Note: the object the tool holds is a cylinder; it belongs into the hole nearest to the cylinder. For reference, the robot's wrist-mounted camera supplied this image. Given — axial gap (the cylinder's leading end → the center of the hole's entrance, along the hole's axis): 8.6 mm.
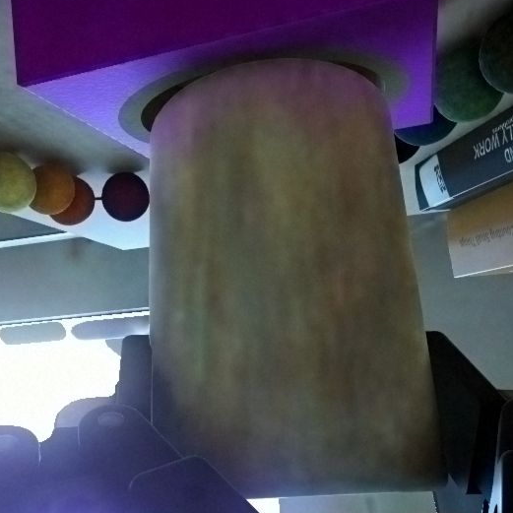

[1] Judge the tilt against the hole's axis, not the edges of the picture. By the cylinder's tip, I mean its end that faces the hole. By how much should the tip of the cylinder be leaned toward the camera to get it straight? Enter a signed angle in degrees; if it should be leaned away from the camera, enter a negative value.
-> 16°

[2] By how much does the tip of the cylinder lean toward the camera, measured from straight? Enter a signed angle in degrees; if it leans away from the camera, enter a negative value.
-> -16°

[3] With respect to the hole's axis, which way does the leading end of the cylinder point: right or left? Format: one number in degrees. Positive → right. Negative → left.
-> 1

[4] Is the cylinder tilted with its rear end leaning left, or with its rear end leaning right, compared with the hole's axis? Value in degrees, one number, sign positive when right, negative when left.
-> -1

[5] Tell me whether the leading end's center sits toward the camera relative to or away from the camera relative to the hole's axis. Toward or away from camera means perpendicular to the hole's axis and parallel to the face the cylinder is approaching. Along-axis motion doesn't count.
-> Toward

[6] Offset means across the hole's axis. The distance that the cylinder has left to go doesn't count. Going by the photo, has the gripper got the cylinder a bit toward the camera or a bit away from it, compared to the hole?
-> A bit toward the camera, 7.5 mm.

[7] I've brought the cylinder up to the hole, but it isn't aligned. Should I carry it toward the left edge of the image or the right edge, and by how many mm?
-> The left edge, 1.2 mm

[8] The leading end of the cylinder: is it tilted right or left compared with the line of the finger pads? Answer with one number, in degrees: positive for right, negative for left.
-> 0
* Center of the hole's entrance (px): (260, 110)
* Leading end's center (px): (267, 131)
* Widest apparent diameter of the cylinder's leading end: 238 px
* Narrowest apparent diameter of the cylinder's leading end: 130 px
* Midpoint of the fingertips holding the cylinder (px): (276, 356)
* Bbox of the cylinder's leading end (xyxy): [152, 54, 387, 186]
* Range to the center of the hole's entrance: 19.4 cm
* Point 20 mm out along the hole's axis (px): (267, 179)
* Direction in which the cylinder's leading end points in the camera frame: [-0.03, -0.94, 0.34]
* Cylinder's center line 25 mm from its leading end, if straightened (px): (276, 223)
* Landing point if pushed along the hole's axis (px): (264, 100)
